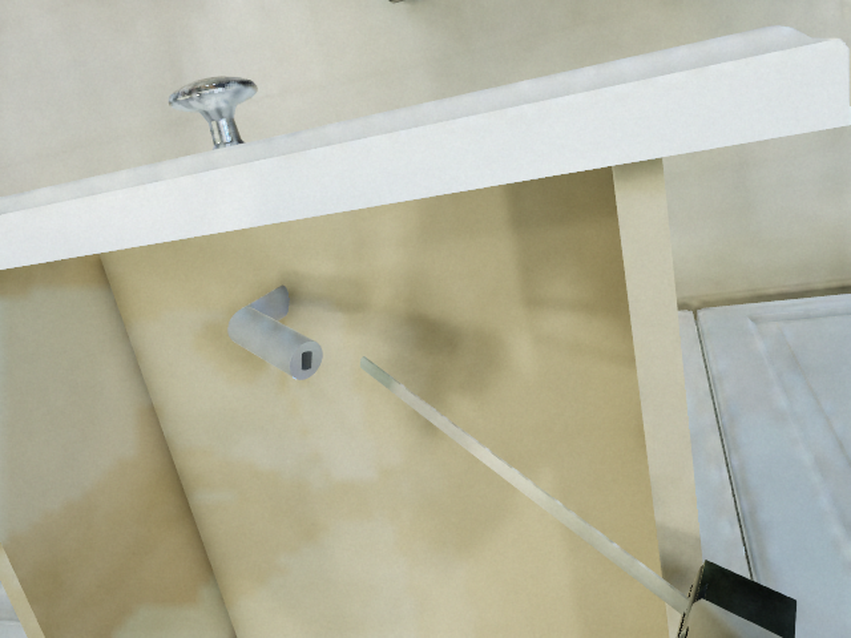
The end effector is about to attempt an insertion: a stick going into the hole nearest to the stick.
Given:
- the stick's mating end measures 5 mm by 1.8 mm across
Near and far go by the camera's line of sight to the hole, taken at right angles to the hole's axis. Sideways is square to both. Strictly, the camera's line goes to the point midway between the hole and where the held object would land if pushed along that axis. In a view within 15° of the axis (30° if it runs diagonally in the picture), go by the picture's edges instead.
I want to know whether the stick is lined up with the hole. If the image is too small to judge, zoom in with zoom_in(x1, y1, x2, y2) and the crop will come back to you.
zoom_in(240, 270, 390, 420)
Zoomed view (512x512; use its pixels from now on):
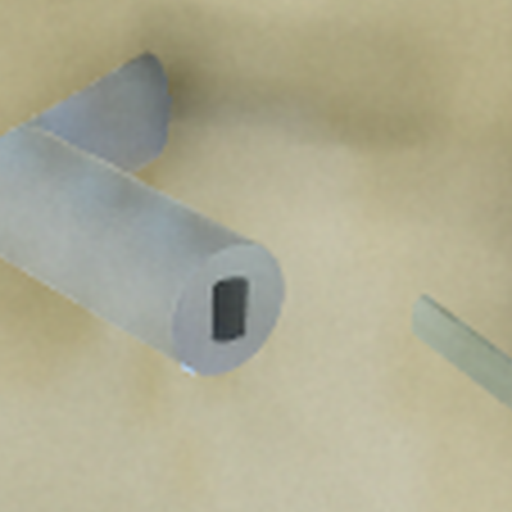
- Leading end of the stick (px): (417, 312)
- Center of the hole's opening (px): (229, 309)
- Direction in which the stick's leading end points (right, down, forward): [-0.66, -0.41, 0.63]
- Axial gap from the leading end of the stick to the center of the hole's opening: 0.026 m
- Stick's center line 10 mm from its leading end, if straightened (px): (482, 346)
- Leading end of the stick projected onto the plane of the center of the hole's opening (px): (259, 229)
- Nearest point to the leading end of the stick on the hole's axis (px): (384, 397)

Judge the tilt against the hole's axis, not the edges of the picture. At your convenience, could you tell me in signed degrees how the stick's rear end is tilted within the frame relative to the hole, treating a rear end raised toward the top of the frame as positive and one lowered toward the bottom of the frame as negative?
-7°

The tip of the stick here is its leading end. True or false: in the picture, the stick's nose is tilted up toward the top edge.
True

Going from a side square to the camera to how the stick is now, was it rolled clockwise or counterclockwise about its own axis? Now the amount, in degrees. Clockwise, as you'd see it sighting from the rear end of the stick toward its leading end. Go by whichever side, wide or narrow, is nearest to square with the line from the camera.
Unclear from this view: probably between 8° counterclockwise and 43° counterclockwise. I'd look again from closer, or from another side.

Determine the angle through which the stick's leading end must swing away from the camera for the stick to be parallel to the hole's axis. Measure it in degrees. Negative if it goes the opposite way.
-2

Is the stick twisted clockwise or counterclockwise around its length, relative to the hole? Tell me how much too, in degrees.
Unclear from this view: probably between 33° clockwise and 2° counterclockwise. I'd look again from closer, or from another side.
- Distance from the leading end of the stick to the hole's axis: 0.010 m
